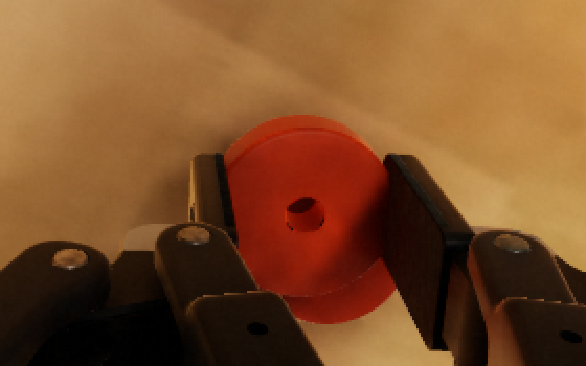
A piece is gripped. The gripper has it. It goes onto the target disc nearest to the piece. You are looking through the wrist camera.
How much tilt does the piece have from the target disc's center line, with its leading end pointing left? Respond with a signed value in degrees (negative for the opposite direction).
-6

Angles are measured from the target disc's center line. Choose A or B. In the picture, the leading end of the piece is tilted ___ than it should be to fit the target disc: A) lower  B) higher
B

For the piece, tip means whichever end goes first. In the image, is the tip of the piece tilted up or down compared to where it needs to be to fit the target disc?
up

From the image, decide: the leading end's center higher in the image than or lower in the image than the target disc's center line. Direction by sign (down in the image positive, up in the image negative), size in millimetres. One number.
-13.4
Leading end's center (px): (297, 196)
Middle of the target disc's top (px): (334, 246)
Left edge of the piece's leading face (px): (210, 195)
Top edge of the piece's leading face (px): (301, 113)
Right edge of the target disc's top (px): (415, 243)
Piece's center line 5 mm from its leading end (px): (301, 206)
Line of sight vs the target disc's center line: 27°
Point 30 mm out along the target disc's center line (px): (385, 305)
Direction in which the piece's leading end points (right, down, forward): [0.00, -0.24, 0.97]
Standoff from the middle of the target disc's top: 5.4 mm
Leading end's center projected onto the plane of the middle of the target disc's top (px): (291, 189)
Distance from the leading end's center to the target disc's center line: 16.7 mm
